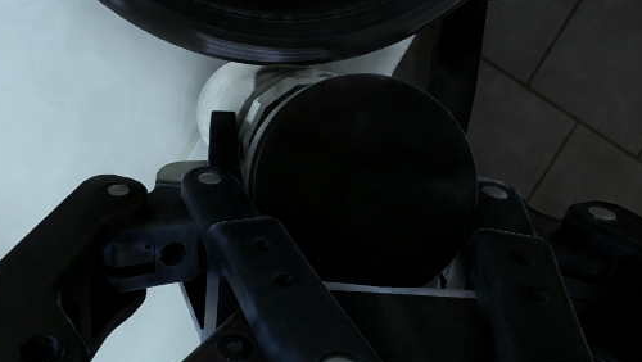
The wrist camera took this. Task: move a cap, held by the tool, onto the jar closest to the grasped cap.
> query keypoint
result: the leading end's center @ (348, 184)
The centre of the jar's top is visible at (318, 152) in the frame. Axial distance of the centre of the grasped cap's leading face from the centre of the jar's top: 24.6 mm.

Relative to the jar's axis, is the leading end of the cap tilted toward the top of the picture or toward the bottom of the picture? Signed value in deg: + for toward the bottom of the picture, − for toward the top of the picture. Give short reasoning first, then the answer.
Leading end at (348, 184)
10 mm back along its center line: (363, 188)
If it were straight, that would be at (367, 197)
The difference has a component of 8.6 px toward the top of the picture
At about 5.02 px/mm, that's 8.6 / 5.02 = 1.7 mm
Its tail end leans asin(1.7 / 10) = 10° that way, so its leading end points toward the bottom of the picture
=> 10
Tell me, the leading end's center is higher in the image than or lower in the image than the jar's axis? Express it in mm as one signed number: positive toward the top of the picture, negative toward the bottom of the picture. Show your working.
Leading end at (348, 184), jar at (318, 152)
Gap along the axis ≈ 24.6 mm
Pushed straight on, it lands at (313, 160)
Its miss has a component of 7.4 px toward the bottom of the picture
Scale that way ≈ 3.95 px/mm
Offset = 7.4 / 3.95 = 1.9 mm
=> -1.9
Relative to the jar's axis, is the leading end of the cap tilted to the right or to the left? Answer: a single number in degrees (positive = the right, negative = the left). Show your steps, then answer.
Leading end at (348, 184)
10 mm back along its center line: (363, 188)
If it were straight, that would be at (367, 197)
The difference has a component of 4.4 px to the left
At about 5.0 px/mm, that's 4.4 / 5.0 = 0.9 mm
Its tail end leans asin(0.9 / 10) = 5° that way, so its leading end points to the right
=> 5
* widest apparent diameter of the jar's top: 156 px
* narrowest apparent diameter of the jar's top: 145 px
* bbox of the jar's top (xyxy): [242, 76, 392, 226]
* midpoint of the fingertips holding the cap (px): (310, 146)
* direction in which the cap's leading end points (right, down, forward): [-0.01, -0.01, 1.00]
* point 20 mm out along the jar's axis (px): (347, 170)
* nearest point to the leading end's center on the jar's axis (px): (355, 175)
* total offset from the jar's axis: 2.3 mm
